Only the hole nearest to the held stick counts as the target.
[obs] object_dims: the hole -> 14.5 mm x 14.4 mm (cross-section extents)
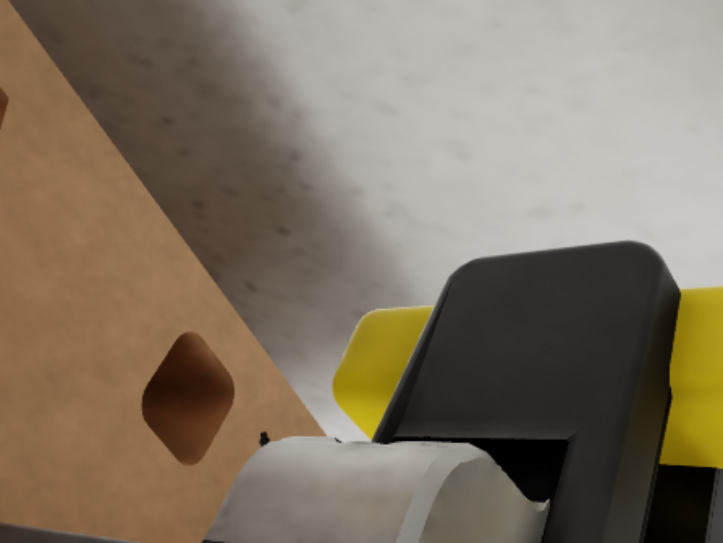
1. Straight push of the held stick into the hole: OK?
Not yet. Tilt the held stick's rear end 6 deg away from the camera, pivoting on its leading end. Turn it 5 deg clockwise, as seen from its rear end. Move the held stick 2.0 mm down in the image and 8.2 mm away from the camera. Then slide it straight in.
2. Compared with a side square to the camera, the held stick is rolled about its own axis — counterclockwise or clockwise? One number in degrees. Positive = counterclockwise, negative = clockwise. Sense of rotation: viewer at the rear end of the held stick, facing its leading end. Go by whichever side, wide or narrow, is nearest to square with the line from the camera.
-35
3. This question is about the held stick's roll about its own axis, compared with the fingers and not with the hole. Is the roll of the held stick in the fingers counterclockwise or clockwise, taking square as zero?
Counterclockwise
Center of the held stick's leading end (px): (365, 378)
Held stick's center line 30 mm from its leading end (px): (624, 377)
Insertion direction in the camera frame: [-0.83, 0.17, 0.54]
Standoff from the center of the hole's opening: 34.5 mm
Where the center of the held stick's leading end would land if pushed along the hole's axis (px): (145, 382)
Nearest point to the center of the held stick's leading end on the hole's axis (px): (406, 396)
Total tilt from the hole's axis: 6 deg
